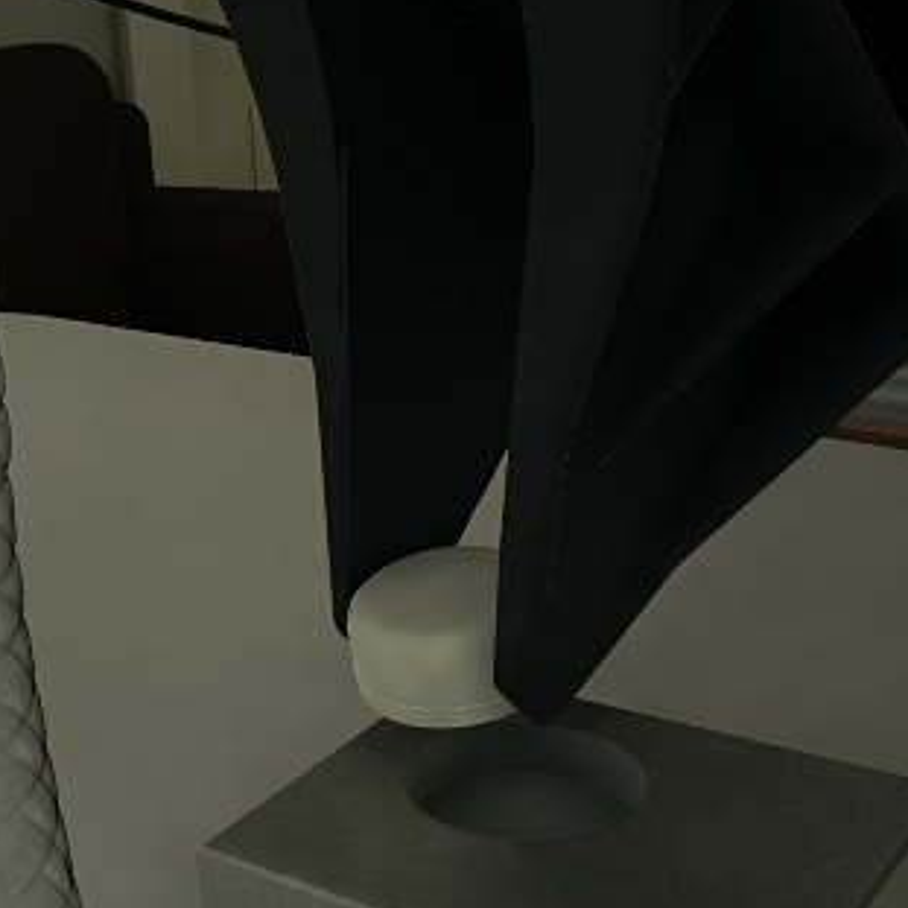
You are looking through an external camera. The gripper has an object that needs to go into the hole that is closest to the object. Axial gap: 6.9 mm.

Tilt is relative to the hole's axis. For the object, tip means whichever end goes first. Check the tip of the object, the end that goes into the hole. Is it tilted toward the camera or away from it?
Away from it
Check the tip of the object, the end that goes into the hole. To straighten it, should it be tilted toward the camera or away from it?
Toward the camera
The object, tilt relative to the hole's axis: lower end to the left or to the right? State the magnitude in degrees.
right, 7°
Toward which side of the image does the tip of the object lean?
Right
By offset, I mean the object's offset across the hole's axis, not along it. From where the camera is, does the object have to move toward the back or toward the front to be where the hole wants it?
front
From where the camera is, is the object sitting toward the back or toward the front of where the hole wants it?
back
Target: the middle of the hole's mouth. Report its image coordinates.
(521, 777)
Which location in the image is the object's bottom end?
(458, 667)
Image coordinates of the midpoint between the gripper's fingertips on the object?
(439, 677)
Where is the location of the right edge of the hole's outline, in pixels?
(646, 778)
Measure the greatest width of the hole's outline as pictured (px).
245 px
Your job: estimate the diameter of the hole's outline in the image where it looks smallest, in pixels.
117 px
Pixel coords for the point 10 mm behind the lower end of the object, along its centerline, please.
(447, 607)
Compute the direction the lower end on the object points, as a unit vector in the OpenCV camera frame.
[0.25, 0.87, 0.43]
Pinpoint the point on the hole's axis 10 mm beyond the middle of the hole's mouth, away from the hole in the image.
(520, 707)
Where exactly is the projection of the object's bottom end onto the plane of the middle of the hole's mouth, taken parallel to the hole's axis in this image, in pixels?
(460, 712)
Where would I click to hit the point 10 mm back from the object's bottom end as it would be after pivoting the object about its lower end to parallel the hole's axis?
(456, 601)
